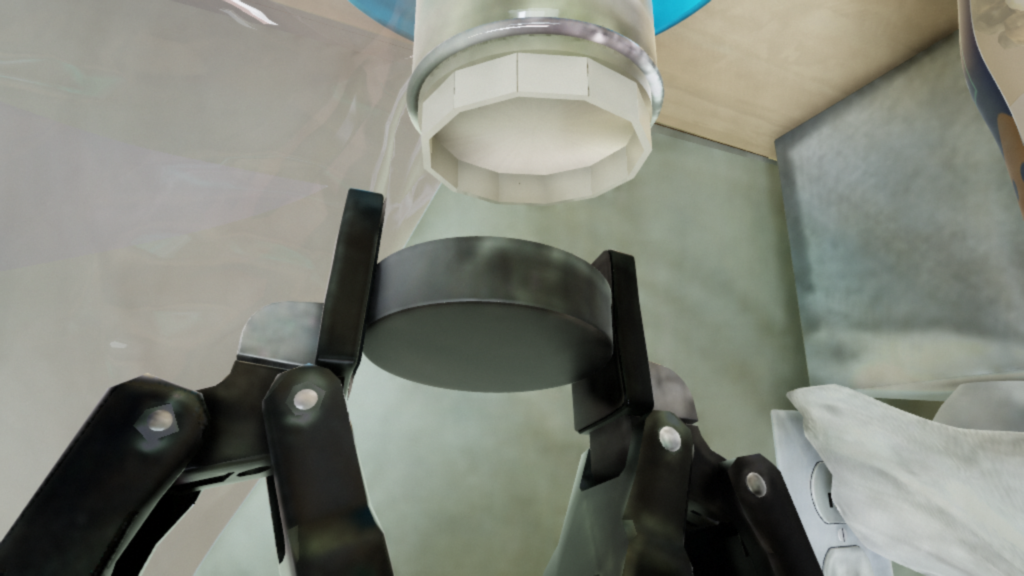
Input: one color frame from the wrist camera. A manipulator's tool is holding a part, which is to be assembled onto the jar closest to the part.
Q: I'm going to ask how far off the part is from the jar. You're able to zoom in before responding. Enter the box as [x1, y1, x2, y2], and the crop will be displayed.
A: [190, 0, 690, 500]
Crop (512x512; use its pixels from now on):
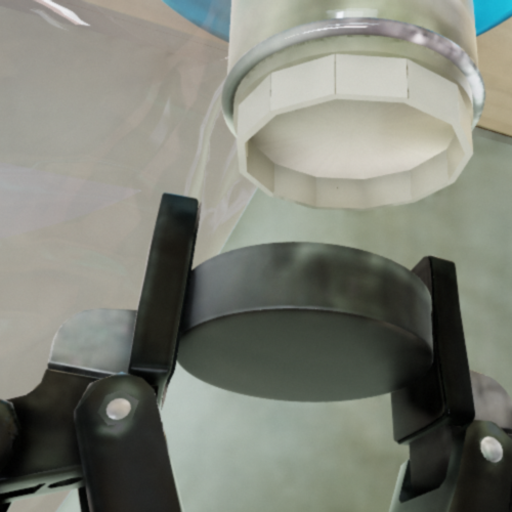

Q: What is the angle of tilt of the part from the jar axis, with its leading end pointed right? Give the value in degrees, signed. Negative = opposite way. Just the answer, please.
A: 1

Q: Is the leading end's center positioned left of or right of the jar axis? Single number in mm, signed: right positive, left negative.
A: -9

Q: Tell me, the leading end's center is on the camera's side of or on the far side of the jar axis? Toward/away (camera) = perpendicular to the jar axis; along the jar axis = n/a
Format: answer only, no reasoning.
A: far side

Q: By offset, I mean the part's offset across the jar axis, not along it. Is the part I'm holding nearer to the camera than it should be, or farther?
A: It's farther than it should be.

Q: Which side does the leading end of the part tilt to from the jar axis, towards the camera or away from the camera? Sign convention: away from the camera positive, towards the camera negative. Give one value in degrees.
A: 11

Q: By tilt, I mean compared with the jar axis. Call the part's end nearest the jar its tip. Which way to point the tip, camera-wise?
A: Toward the camera.

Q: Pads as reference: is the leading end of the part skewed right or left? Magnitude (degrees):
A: left, 1°
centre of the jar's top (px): (352, 163)
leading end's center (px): (306, 307)
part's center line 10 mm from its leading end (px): (304, 353)
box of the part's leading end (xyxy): [180, 240, 431, 353]
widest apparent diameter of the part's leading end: 251 px
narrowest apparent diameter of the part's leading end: 112 px
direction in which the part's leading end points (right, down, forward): [0.02, -0.89, 0.46]
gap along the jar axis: 24 mm
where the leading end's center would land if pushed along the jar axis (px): (307, 200)
